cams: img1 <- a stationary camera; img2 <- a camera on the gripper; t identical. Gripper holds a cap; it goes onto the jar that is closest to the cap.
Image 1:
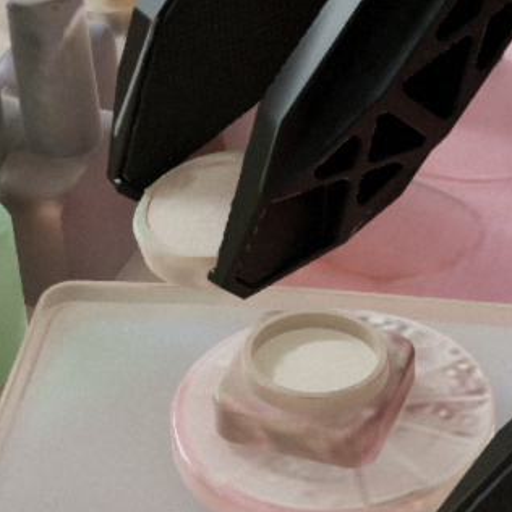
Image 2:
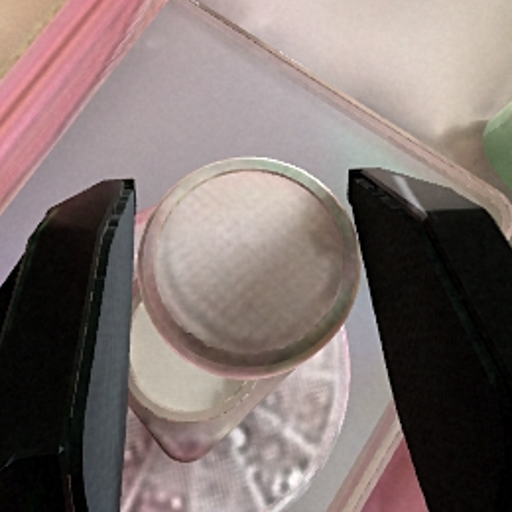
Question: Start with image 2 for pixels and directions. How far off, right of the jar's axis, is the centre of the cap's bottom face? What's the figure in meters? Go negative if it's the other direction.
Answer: 0.0093
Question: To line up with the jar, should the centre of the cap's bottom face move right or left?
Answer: Left
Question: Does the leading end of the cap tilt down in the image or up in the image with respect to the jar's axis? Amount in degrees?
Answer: Down, 11 degrees
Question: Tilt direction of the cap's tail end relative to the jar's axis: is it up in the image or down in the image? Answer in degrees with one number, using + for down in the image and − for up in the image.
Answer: -11
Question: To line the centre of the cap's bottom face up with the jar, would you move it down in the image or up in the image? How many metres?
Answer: Down, 0.0099 m
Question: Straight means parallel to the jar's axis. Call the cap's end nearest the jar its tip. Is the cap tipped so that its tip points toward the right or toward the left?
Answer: Its tip points toward the left.
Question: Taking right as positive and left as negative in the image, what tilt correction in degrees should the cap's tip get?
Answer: 2°
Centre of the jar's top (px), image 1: [314, 351]
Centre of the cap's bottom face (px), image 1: [231, 232]
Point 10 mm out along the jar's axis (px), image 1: [312, 305]
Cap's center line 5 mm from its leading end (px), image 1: [223, 208]
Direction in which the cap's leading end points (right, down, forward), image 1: [0.17, 0.73, 0.66]
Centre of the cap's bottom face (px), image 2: [247, 268]
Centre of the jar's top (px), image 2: [192, 340]
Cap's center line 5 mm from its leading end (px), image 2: [249, 258]
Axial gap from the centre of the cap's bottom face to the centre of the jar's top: 0.0234 m
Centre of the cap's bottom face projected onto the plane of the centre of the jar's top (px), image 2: [245, 279]
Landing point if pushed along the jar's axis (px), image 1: [239, 341]
